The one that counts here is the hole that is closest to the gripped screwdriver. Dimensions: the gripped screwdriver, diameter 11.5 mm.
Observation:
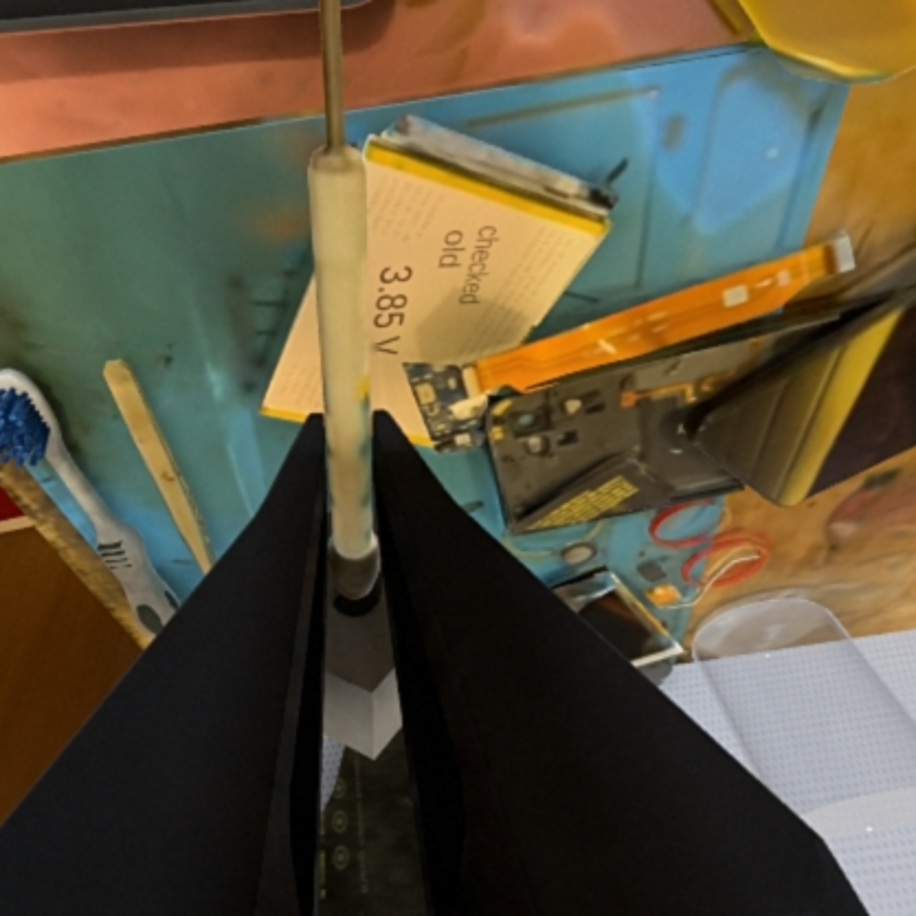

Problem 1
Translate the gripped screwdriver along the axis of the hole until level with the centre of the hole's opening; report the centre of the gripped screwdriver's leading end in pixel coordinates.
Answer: (357, 630)
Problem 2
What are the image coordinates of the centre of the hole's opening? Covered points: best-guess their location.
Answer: (354, 583)
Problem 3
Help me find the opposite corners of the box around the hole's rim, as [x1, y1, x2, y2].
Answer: [325, 553, 383, 617]
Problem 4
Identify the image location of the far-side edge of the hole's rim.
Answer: (352, 553)
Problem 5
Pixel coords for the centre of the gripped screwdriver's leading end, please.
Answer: (354, 577)
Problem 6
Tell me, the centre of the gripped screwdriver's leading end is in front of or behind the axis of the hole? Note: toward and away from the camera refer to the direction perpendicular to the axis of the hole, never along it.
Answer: in front
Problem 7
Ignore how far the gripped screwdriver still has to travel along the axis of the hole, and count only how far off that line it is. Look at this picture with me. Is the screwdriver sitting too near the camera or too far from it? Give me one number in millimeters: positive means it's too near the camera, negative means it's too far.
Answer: +10.5 mm
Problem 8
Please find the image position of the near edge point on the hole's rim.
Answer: (356, 617)
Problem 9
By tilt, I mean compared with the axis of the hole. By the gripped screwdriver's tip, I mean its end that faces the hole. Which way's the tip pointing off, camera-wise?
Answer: Toward the camera.
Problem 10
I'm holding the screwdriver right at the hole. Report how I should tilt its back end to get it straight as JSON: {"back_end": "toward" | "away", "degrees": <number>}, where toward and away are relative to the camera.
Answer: {"back_end": "toward", "degrees": 4}
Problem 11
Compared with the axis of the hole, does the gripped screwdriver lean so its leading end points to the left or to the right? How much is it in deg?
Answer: 0°
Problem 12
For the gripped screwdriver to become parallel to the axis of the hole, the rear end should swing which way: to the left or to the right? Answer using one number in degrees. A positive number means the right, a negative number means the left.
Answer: 0
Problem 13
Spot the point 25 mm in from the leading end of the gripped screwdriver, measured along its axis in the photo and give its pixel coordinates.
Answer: (351, 503)
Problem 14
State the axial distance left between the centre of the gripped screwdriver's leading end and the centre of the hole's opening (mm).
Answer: 25.6
